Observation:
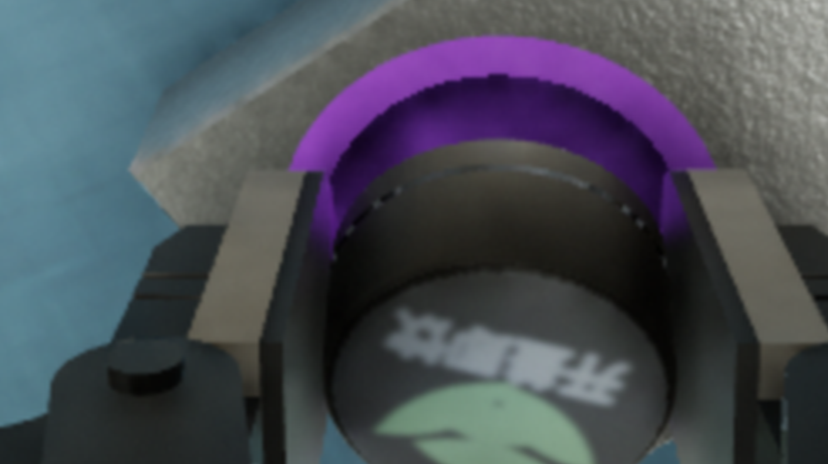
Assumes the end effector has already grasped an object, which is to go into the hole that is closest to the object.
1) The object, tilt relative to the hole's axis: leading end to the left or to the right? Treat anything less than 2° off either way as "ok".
ok
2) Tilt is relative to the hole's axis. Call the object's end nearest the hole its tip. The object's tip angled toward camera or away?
toward
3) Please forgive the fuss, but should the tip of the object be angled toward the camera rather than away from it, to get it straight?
No
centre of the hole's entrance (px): [502, 238]
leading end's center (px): [498, 269]
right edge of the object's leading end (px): [667, 274]
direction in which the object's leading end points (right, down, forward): [0.06, -0.52, 0.86]
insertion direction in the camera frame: [0.08, -0.36, 0.93]
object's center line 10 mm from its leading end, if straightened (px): [496, 335]
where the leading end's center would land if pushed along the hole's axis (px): [499, 238]
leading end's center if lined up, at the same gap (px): [501, 269]
